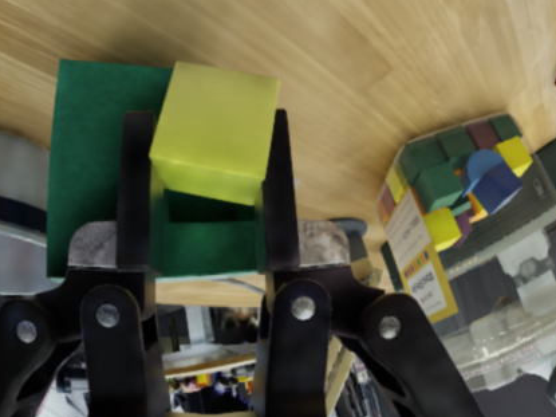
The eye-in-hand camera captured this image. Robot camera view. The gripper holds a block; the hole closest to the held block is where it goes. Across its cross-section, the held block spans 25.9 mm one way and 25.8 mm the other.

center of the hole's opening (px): (210, 178)
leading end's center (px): (216, 155)
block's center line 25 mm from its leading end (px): (217, 117)
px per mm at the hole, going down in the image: 3.2
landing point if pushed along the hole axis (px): (209, 163)
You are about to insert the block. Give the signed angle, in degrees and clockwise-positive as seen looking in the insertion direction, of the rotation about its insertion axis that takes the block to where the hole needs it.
-16.7°
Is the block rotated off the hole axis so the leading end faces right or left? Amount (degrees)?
right, 18.0°
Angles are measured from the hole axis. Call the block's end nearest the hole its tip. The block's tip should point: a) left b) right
a
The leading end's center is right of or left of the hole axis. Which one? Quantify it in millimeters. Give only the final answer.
left, 0.6 mm
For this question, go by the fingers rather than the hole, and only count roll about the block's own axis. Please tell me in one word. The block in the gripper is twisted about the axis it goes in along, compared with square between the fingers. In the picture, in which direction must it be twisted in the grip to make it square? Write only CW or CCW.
CCW
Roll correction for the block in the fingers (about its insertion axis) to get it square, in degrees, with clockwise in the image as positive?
-12.3°
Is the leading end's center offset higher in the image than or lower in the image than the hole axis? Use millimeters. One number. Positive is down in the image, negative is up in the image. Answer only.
-4.6
